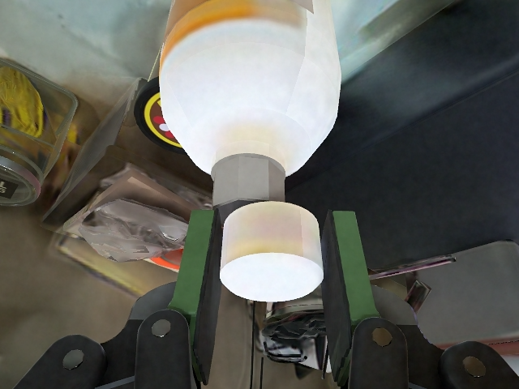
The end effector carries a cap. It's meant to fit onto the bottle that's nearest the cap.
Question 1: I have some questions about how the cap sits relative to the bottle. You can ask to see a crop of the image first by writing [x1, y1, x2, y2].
[190, 90, 420, 320]
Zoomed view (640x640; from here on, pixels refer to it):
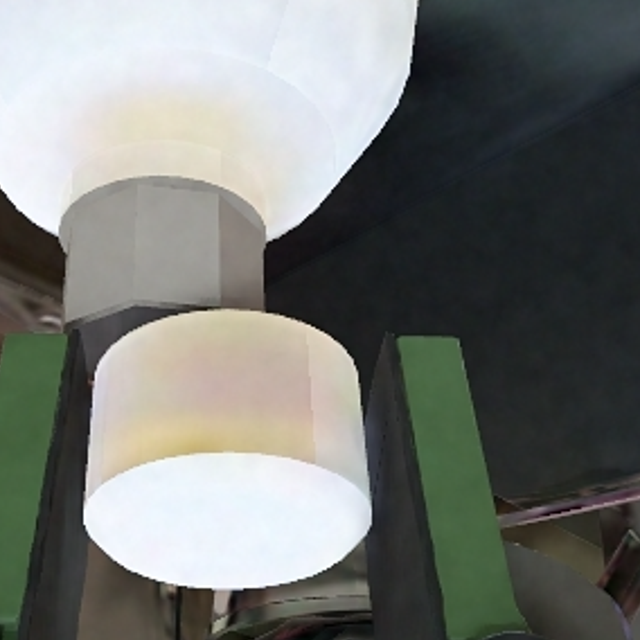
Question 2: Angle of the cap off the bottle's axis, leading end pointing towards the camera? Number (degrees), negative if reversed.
-6
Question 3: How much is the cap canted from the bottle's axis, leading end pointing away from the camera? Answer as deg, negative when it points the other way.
6
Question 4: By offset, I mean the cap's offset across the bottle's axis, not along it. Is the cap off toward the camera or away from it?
toward
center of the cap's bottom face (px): (225, 387)
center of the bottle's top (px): (159, 353)
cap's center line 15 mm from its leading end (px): (226, 496)
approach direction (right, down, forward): [0.01, -0.85, 0.52]
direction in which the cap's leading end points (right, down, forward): [0.01, -0.79, 0.61]
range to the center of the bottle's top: 13.7 cm
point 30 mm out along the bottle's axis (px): (151, 583)
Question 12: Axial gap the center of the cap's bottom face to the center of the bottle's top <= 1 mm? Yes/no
no
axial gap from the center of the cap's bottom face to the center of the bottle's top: 5.8 mm
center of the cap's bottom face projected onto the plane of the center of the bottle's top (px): (225, 347)
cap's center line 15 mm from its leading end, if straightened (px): (225, 501)
